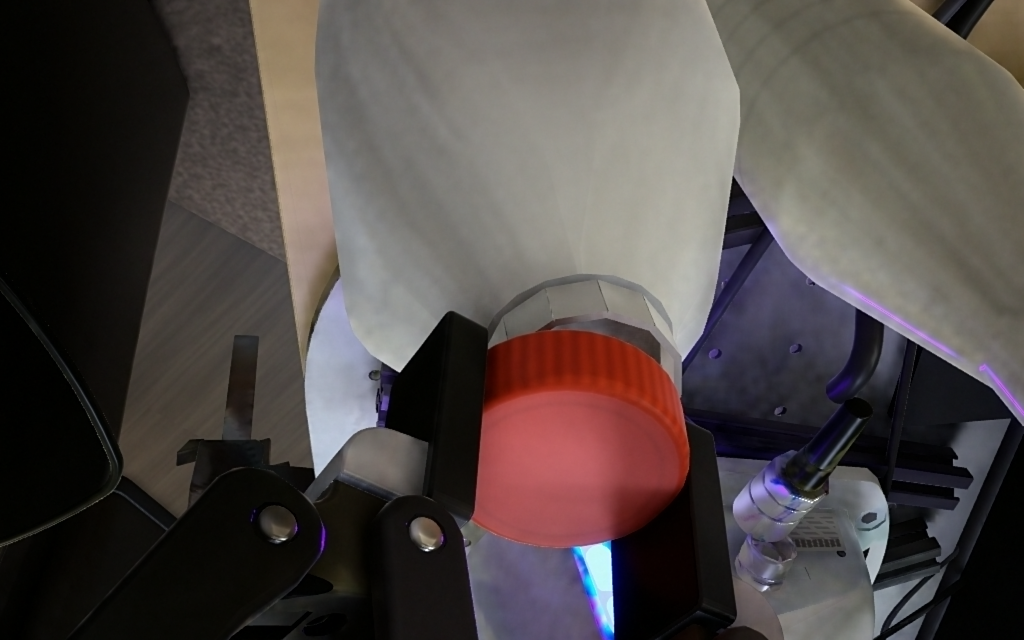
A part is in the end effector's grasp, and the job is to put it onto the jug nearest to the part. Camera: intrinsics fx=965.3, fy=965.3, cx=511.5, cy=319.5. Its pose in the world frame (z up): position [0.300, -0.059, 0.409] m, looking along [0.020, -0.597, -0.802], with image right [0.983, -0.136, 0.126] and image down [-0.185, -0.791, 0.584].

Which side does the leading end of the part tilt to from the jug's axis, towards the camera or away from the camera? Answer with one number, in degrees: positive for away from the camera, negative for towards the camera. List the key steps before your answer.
Leading end at [561, 415]
10 mm back along its center line: [562, 459]
If it were straight, that would be at [571, 456]
The difference has a component of 1.1 px away from the camera
At about 4.45 px/mm, that's 1.1 / 4.45 = 0.2 mm
Its tail end leans asin(0.2 / 10) = 1° that way, so its leading end points towards the camera
Answer: -1
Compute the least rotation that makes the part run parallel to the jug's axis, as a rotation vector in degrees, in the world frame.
[-2, 8, 0]
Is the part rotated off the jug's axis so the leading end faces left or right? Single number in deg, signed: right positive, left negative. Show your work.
Leading end at [561, 415]
10 mm back along its center line: [562, 459]
If it were straight, that would be at [571, 456]
The difference has a component of 9.4 px left
At about 6.26 px/mm, that's 9.4 / 6.26 = 1.5 mm
Its tail end leans asin(1.5 / 10) = 9° that way, so its leading end points right
Answer: 9
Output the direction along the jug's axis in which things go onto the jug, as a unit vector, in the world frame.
[0.00, 0.00, -1.00]
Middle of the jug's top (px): [587, 393]
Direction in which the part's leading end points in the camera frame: [0.01, -0.64, 0.77]
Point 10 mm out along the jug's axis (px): [598, 432]
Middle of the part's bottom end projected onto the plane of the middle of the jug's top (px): [556, 397]
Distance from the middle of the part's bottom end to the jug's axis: 5.3 mm
